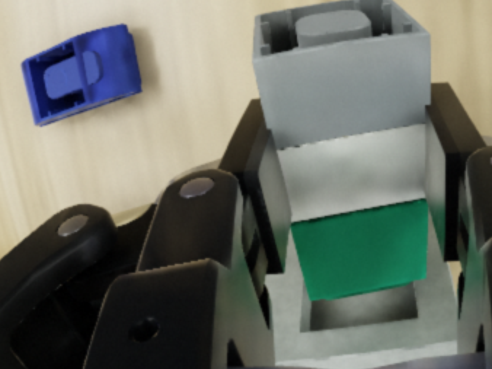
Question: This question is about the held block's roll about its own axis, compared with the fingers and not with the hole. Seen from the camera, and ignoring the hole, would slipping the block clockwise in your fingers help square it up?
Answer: Yes
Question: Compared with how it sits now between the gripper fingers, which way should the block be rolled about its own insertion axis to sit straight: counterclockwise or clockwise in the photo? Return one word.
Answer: clockwise
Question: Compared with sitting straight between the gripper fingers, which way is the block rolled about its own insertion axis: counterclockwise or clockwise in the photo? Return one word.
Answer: counterclockwise
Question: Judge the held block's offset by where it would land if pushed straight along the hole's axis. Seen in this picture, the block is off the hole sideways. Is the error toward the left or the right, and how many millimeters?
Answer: Toward the right, 2 mm
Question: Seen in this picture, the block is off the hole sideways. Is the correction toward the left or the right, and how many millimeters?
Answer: Toward the left, 2 mm
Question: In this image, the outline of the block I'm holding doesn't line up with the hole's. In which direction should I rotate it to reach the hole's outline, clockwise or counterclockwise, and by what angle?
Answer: Clockwise, 9°.
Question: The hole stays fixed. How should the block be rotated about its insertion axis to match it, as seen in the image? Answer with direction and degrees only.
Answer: clockwise 9 degrees
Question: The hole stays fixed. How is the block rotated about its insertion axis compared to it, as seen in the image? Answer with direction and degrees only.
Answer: counterclockwise 9 degrees
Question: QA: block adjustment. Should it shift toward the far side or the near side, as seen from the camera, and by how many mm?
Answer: Far side, 2 mm
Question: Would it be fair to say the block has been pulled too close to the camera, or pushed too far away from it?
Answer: pulled
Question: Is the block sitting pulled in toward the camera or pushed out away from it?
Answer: Pulled in toward the camera, 2 mm.
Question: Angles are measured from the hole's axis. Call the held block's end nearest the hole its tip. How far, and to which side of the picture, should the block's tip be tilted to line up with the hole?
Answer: 5° to the right
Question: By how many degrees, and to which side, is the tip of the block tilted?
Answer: 5° to the left
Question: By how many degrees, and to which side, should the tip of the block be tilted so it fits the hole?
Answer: 5° to the right
